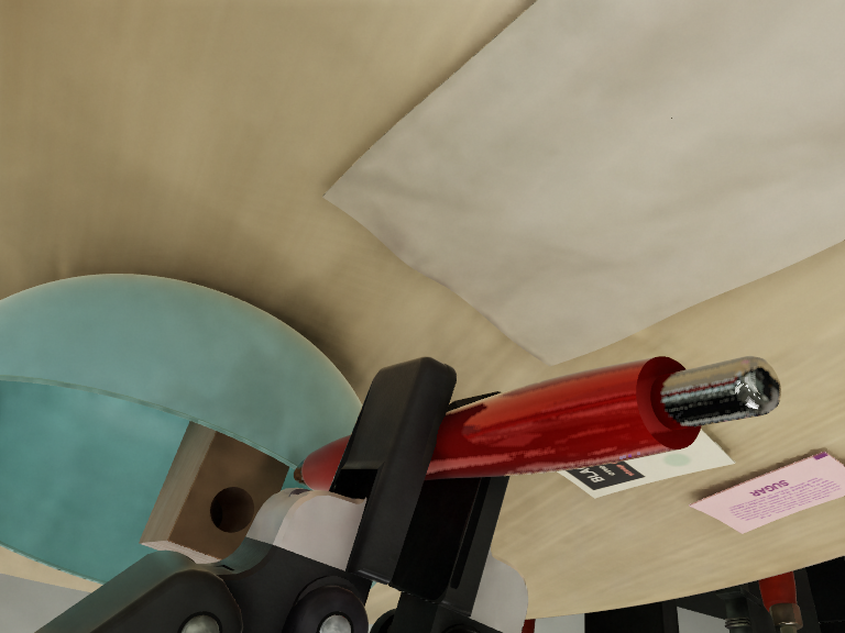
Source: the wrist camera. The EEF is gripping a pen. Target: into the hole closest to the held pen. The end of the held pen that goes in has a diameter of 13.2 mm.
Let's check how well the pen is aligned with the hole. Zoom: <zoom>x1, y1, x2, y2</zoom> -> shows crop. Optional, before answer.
<zoom>150, 390, 380, 620</zoom>
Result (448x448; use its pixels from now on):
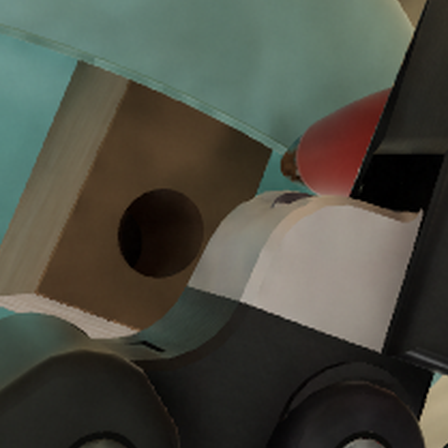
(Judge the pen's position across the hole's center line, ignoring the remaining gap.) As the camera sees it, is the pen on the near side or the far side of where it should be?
the far side
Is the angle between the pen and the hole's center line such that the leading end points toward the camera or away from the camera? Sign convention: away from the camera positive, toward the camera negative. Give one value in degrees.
+1
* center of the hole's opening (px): (161,232)
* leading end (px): (294,165)
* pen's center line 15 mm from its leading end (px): (334,157)
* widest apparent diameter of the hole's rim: 91 px
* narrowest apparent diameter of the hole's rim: 84 px
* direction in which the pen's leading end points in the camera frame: [-0.49, 0.26, 0.83]
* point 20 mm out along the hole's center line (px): (197,225)
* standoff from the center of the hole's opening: 57.0 mm
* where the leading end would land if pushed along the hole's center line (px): (174,197)
